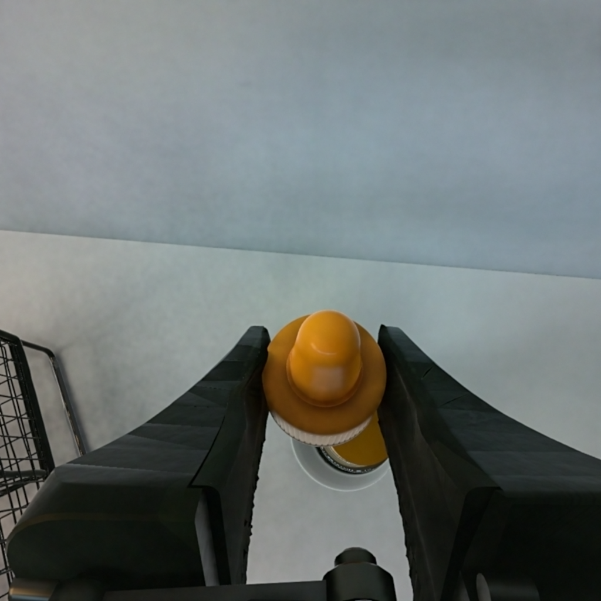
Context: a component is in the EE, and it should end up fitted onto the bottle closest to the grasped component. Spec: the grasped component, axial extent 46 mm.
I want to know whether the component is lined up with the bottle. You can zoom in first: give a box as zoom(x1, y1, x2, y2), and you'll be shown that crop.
zoom(220, 270, 520, 570)
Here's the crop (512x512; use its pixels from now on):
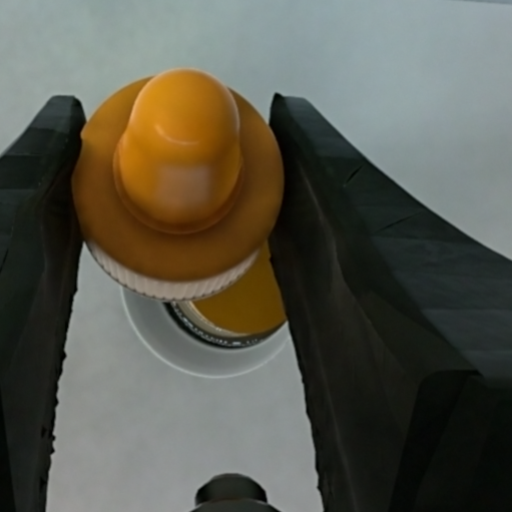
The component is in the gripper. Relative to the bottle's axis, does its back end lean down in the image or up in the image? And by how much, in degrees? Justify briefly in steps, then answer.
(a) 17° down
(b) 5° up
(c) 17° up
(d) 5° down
Leading end at (173, 200)
30 mm back along its center line: (182, 150)
If it were straight, that would be at (182, 170)
The difference has a component of 20.3 px up in the image
At about 7.97 px/mm, that's 20.3 / 7.97 = 2.5 mm
Its back end leans asin(2.5 / 30) = 5° that way, so its leading end points down in the image
=> b
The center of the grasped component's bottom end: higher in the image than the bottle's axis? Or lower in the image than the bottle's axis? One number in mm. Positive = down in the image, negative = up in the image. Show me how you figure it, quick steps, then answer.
Leading end at (173, 200), bottle at (243, 267)
Gap along the axis ≈ 34.1 mm
Pushed straight on, it lands at (167, 220)
Its miss has a component of 47.2 px up in the image
Scale that way ≈ 4.99 px/mm
Offset = 47.2 / 4.99 = 9.5 mm
=> -9.5
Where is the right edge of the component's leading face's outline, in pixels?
(270, 200)
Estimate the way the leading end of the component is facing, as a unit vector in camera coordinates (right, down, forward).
[0.01, 0.40, 0.92]
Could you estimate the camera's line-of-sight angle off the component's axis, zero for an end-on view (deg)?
12°
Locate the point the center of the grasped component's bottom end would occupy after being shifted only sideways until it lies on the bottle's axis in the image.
(271, 260)
